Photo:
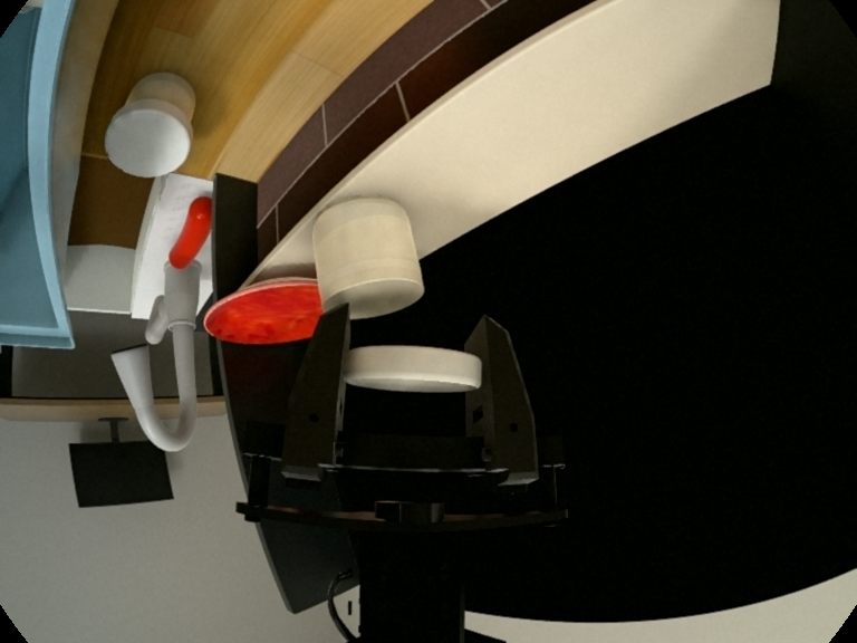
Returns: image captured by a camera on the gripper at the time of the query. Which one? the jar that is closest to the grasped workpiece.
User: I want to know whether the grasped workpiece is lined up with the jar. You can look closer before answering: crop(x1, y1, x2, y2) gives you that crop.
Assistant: crop(190, 140, 510, 460)
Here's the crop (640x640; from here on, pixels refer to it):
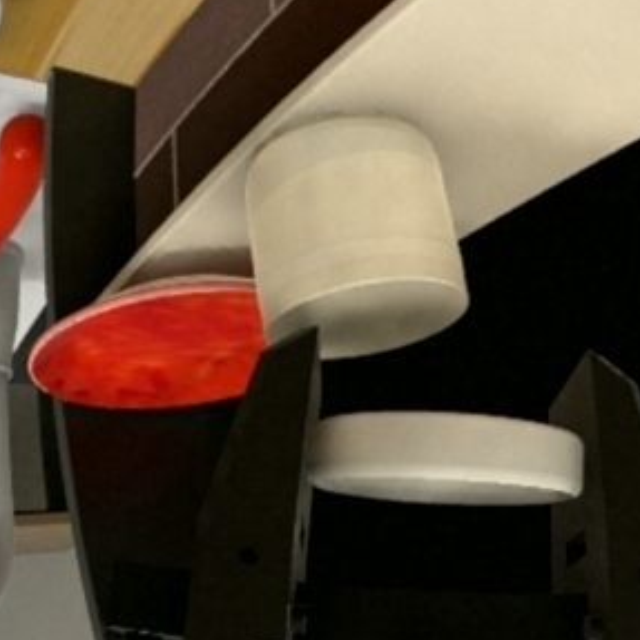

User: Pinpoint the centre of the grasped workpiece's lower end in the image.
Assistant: [445, 440]

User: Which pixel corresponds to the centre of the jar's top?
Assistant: [367, 323]

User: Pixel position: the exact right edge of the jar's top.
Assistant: [470, 303]

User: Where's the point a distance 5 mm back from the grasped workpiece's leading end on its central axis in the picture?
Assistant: [443, 470]

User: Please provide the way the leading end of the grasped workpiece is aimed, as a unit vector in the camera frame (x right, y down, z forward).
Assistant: [0.04, -0.96, 0.27]

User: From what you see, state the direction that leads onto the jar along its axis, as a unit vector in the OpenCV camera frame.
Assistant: [-0.22, -0.94, 0.25]

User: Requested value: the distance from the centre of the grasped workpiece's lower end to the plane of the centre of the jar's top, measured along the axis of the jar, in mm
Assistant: 26.4 mm

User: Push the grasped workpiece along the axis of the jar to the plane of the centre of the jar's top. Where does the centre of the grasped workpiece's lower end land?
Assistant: [413, 293]

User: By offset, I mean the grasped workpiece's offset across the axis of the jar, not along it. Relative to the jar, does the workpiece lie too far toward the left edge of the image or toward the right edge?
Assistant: It lies too far toward the right edge.

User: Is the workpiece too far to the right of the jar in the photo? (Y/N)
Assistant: Y

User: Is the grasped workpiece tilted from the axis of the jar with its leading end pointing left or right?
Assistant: right

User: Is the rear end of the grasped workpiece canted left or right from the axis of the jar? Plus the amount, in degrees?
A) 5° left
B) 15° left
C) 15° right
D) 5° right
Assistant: B

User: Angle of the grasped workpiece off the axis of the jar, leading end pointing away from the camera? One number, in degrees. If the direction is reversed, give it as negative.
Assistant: 0

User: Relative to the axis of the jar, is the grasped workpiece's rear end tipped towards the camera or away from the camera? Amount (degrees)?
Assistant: 0°

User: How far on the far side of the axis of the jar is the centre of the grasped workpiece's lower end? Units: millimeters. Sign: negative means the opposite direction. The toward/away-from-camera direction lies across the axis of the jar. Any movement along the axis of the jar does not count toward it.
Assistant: -11.2
